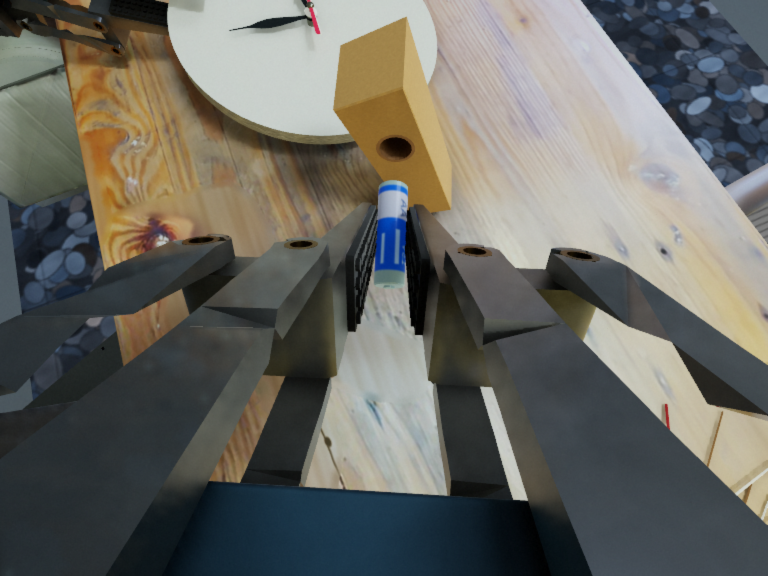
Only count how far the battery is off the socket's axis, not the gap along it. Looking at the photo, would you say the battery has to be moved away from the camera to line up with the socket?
Yes
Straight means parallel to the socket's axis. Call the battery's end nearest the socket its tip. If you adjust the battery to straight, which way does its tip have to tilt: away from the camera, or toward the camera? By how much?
Away from the camera, 3 degrees
